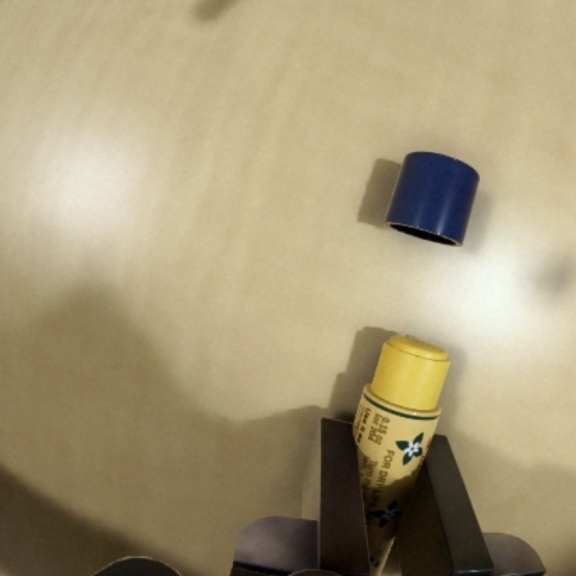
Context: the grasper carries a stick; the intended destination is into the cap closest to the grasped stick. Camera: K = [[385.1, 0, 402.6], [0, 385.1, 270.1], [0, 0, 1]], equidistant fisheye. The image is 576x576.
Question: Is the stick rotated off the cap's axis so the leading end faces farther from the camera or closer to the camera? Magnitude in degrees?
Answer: 1° farther

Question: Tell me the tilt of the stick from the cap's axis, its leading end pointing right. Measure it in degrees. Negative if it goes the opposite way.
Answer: 0

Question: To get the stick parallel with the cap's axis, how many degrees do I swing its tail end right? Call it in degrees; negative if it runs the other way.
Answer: 0

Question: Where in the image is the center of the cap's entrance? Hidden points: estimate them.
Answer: (422, 234)

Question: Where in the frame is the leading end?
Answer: (419, 343)

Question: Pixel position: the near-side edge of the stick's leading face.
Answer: (419, 348)

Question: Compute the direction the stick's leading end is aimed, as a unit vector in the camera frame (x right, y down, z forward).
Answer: [0.28, -0.96, 0.03]

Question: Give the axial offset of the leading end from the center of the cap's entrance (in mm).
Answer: 20.4

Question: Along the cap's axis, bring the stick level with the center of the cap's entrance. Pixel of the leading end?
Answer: (449, 243)

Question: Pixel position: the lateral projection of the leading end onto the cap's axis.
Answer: (392, 336)
